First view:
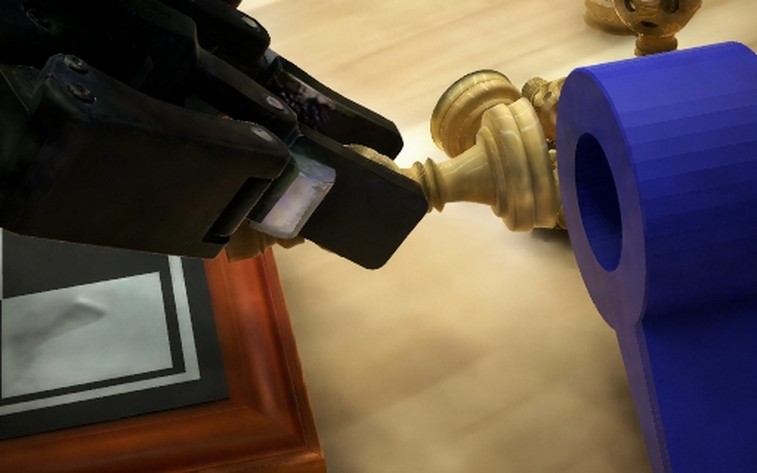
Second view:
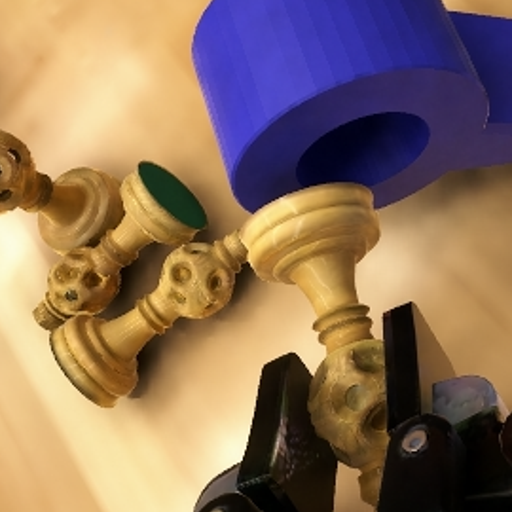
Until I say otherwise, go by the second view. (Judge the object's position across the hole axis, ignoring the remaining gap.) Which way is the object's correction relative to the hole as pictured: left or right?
Right

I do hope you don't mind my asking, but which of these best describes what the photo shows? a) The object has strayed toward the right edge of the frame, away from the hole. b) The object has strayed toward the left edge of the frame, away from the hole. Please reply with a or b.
b

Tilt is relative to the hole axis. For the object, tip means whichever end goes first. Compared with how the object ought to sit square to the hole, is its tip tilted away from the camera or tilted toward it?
Toward it

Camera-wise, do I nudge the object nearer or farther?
nearer

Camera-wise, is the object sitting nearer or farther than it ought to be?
farther
